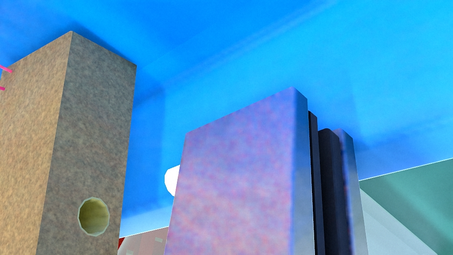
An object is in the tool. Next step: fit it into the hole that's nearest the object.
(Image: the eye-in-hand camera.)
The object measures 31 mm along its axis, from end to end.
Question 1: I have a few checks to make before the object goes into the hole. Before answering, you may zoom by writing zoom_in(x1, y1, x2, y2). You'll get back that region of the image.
zoom_in(70, 75, 250, 255)
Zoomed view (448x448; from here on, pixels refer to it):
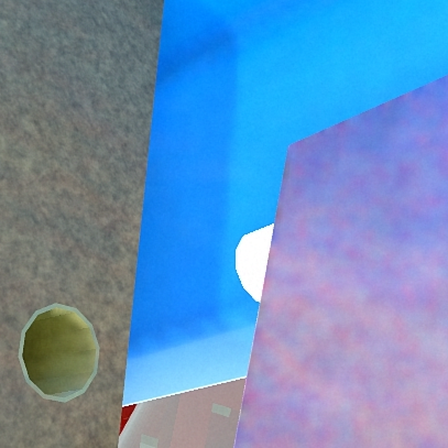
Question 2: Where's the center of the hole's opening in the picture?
(60, 352)
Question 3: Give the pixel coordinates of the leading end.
(263, 267)
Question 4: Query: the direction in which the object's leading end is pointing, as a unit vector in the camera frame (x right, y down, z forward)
[-0.76, 0.32, 0.56]
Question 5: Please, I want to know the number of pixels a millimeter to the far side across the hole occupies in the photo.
9.0
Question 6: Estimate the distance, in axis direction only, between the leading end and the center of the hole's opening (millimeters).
23.3
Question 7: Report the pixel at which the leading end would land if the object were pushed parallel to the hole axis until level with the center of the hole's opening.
(86, 306)
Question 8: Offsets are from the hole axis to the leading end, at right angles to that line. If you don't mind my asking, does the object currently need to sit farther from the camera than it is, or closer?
closer
